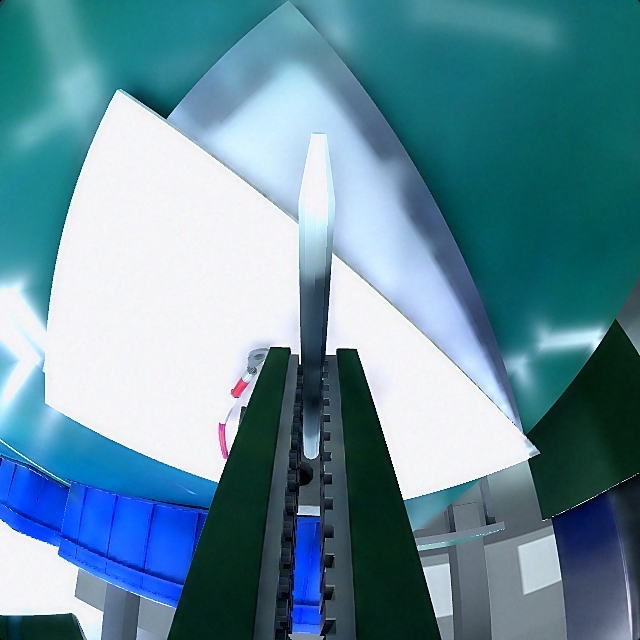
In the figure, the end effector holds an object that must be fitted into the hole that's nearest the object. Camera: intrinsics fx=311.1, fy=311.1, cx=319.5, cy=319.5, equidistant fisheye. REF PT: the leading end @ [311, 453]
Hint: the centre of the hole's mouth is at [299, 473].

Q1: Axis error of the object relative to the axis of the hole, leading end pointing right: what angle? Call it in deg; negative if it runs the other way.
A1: 7
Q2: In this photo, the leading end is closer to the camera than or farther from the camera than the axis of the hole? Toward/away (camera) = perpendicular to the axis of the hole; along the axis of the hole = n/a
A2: farther
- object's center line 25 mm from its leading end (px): [311, 423]
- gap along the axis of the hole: 15 mm
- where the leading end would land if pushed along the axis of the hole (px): [306, 465]
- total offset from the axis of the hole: 5 mm
